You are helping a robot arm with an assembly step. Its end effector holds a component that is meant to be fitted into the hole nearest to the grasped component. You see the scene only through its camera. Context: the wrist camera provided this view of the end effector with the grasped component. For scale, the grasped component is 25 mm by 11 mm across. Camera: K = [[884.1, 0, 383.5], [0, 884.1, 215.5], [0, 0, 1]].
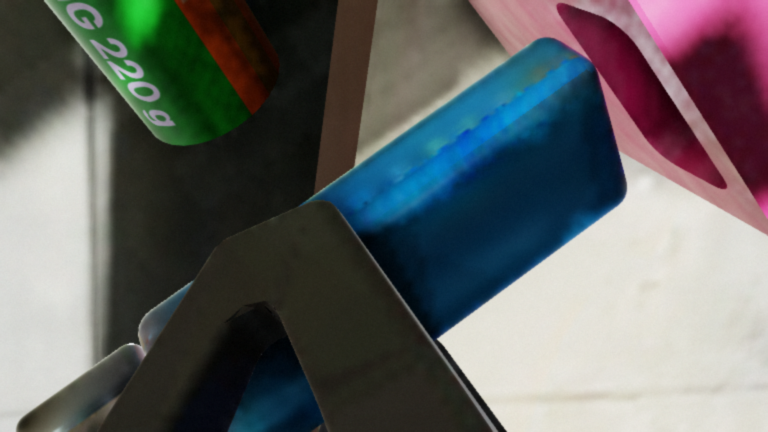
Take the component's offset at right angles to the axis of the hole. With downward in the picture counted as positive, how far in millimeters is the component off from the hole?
-2.6 mm

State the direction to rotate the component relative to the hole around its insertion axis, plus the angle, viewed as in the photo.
counterclockwise, 13°

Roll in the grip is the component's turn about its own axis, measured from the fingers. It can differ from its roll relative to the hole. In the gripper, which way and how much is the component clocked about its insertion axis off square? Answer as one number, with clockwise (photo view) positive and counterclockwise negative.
4°

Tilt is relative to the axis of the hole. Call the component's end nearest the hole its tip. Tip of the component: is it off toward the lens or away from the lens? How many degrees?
Away from the lens, 8°

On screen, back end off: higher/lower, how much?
Higher, 8°

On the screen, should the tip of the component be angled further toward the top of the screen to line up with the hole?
Yes

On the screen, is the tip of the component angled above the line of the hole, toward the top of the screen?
No
